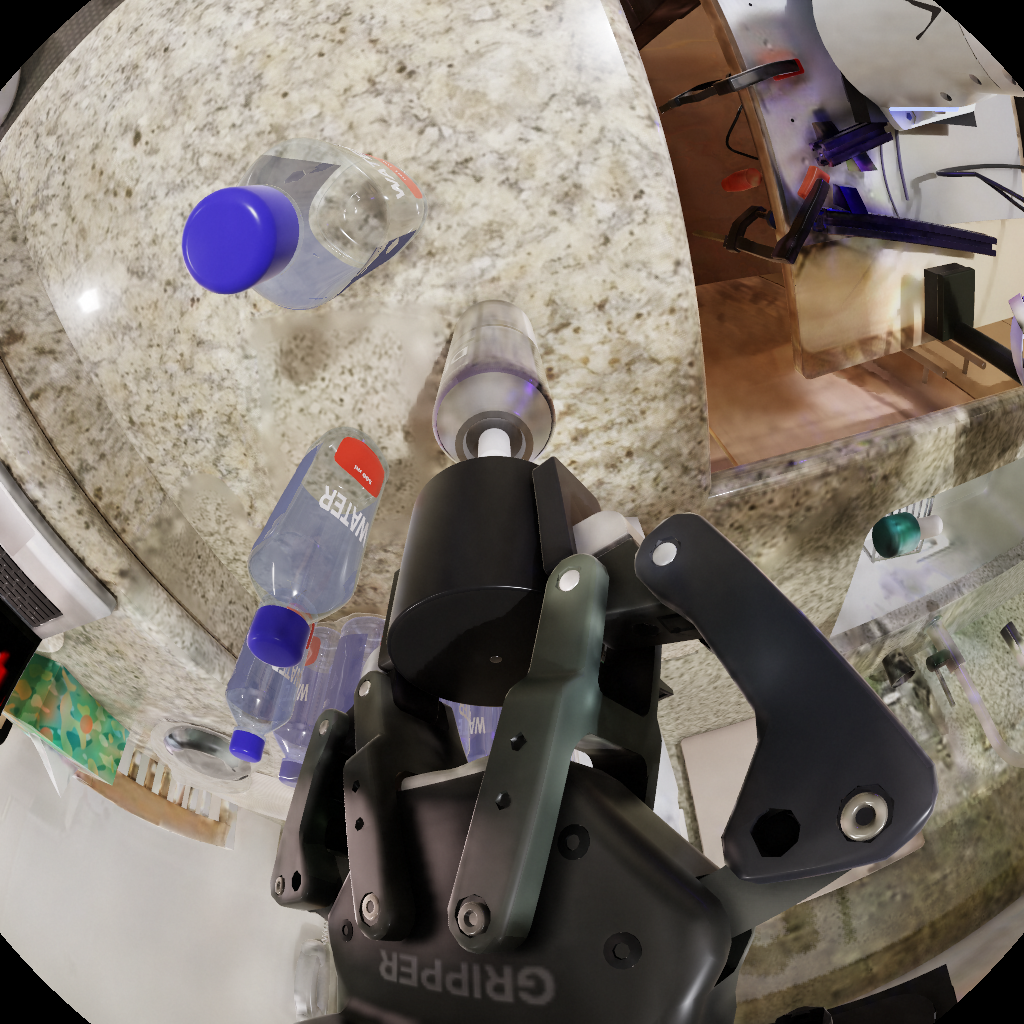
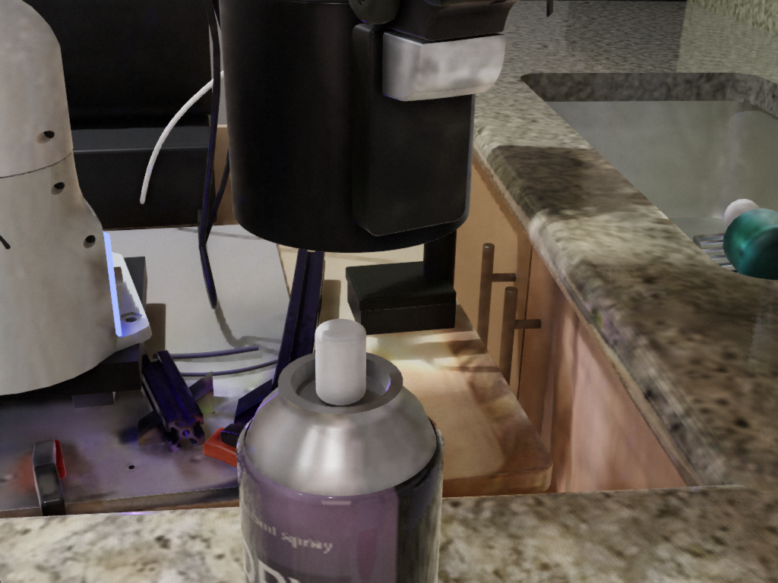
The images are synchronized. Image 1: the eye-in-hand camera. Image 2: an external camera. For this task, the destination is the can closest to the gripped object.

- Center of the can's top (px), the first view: (494, 465)
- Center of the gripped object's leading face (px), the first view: (495, 527)
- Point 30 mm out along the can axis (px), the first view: (494, 520)
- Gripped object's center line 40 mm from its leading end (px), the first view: (496, 634)
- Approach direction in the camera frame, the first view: [-0.04, -0.63, 0.78]
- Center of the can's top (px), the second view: (340, 328)
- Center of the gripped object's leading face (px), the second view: (351, 206)
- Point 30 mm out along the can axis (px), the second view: (340, 207)
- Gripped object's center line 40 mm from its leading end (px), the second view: (351, 18)
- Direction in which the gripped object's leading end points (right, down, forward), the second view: [-0.02, 0.90, 0.44]
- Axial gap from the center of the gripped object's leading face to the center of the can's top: 30.4 mm
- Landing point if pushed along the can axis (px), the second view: (351, 329)
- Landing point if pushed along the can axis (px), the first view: (495, 471)
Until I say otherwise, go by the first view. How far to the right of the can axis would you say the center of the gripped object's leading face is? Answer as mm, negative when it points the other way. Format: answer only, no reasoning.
+0.2
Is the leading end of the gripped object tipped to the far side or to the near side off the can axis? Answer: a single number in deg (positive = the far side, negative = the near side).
+0.1
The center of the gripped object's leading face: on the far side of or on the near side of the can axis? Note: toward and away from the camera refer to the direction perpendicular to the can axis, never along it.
Far side
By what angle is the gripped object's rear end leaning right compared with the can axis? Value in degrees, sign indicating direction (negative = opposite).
-0.5
